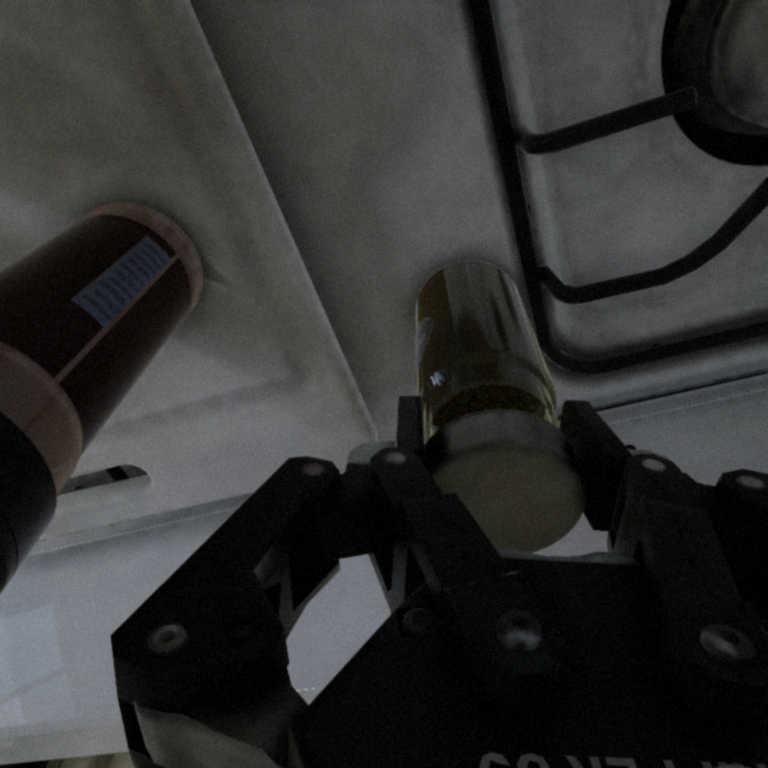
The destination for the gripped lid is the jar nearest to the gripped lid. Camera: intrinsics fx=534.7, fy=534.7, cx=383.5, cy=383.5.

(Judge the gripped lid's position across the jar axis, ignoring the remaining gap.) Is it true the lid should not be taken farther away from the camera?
Yes
